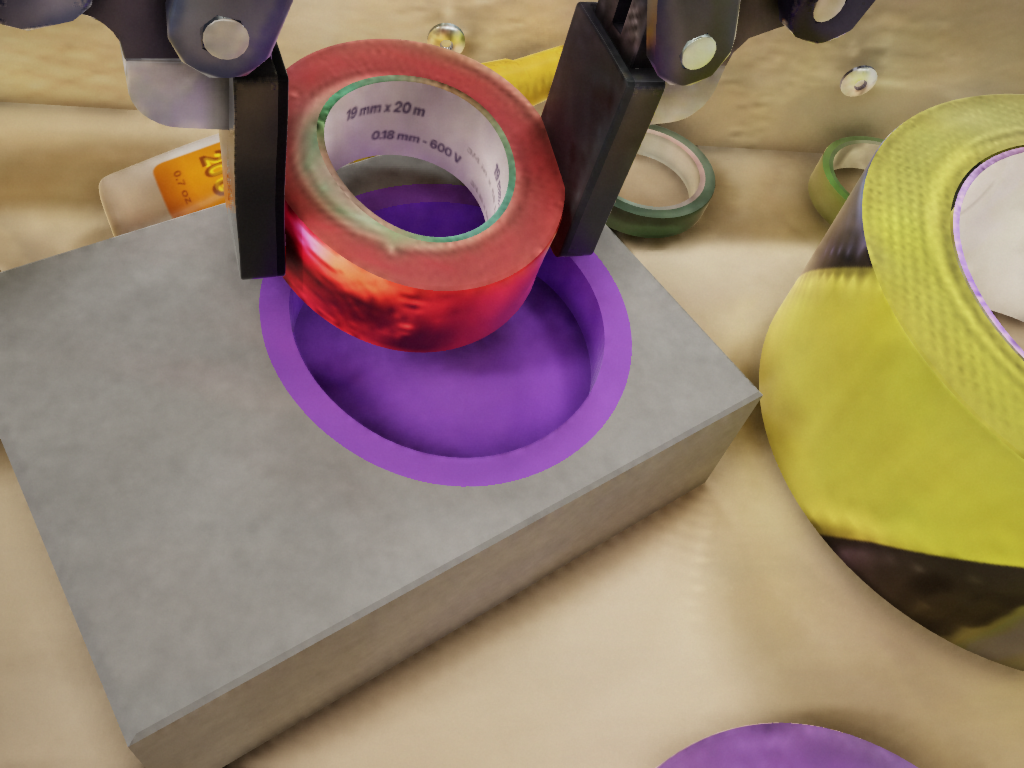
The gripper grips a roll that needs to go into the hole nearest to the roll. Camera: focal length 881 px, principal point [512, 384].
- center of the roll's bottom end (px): [404, 225]
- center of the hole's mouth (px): [450, 316]
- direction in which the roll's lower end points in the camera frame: [-0.26, 0.46, 0.85]
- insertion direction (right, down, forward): [-0.15, 0.58, 0.80]
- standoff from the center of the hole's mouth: 5.3 mm
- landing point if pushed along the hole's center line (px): [402, 246]
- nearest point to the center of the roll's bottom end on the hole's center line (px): [453, 296]
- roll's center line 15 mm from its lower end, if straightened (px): [408, 159]

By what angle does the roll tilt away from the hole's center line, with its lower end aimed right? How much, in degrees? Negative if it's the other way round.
-7

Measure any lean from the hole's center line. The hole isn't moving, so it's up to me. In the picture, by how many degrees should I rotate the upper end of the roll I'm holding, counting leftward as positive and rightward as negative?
7°

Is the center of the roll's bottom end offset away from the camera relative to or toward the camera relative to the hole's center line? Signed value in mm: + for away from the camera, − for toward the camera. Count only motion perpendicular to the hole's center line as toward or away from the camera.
+15.2

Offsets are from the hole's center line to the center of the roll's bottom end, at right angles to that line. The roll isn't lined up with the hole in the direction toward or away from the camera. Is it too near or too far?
Too far

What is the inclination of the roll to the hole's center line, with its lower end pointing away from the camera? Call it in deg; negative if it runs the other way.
+7
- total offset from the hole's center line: 18.0 mm
